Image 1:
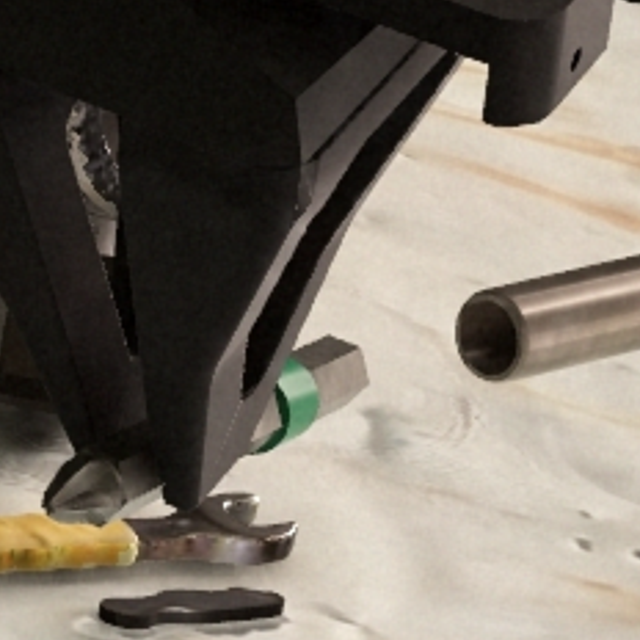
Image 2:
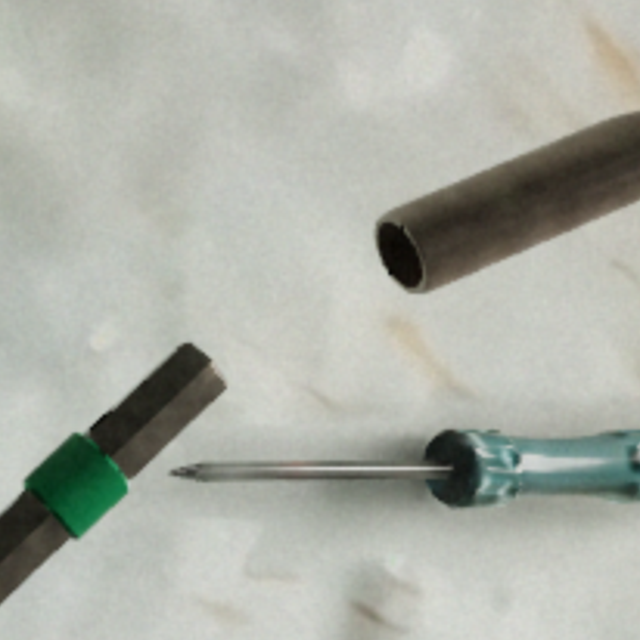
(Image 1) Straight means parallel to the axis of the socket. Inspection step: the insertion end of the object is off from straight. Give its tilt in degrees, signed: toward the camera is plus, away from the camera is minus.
-19°

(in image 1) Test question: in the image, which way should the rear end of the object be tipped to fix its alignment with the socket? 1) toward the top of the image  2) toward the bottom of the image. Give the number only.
1

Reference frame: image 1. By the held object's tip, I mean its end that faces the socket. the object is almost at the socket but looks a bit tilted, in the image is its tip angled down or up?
its tip is angled up.

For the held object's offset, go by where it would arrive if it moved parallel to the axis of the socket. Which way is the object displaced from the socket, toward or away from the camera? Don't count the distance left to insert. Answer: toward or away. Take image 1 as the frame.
toward

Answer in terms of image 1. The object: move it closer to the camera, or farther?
Farther
